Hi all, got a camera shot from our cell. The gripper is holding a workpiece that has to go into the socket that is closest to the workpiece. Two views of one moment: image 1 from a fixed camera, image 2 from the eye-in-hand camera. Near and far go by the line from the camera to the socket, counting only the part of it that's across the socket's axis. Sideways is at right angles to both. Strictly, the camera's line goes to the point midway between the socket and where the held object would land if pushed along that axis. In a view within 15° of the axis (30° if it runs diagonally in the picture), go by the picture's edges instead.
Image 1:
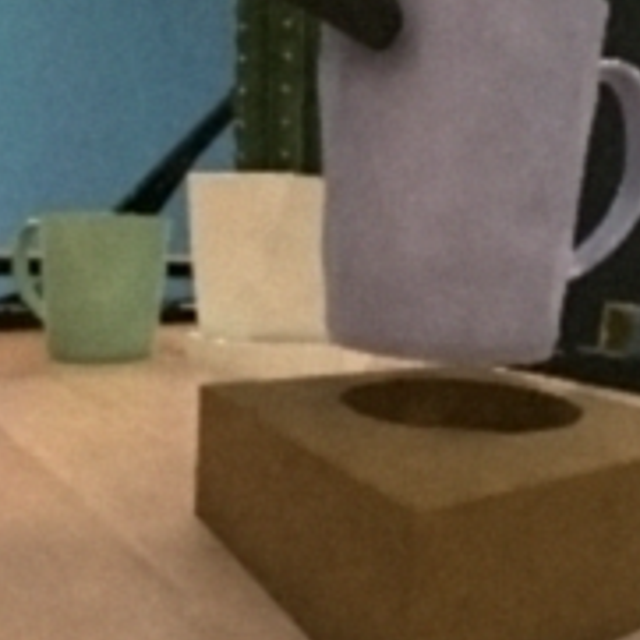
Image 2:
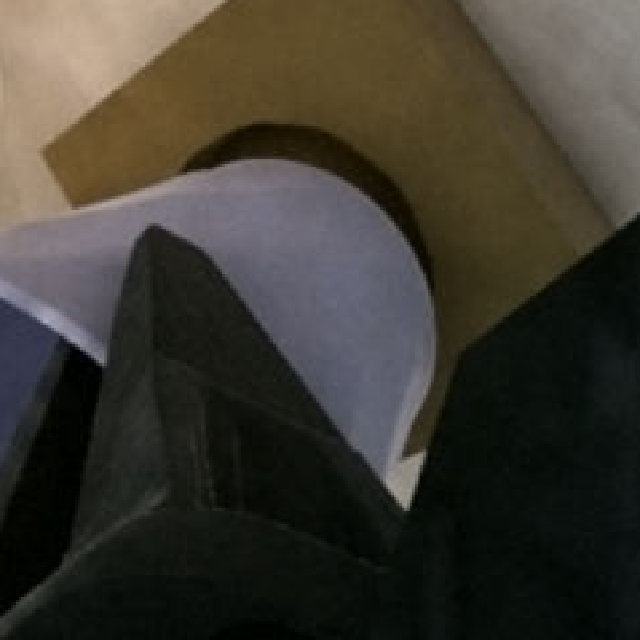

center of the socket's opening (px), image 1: x=460, y=400
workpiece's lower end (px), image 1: x=438, y=343
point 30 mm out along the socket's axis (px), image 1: x=465, y=302
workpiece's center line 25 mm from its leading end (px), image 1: x=444, y=262
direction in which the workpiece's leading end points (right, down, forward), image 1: [-0.07, 1.00, 0.03]
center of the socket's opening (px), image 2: x=286, y=266
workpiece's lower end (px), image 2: x=288, y=306
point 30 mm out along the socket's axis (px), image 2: x=232, y=312
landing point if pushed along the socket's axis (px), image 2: x=315, y=280
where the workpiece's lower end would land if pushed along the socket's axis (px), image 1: x=435, y=398
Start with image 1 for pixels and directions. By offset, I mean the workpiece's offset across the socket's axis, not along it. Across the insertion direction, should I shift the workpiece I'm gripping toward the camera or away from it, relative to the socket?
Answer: I should shift it toward the camera.
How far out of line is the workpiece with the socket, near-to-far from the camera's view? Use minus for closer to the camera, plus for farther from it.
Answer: +2 mm
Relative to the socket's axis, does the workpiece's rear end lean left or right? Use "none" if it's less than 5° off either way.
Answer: none
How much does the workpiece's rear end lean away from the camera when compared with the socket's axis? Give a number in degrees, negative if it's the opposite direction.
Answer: -1
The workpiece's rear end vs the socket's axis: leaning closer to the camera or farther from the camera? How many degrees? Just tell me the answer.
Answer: 1° closer
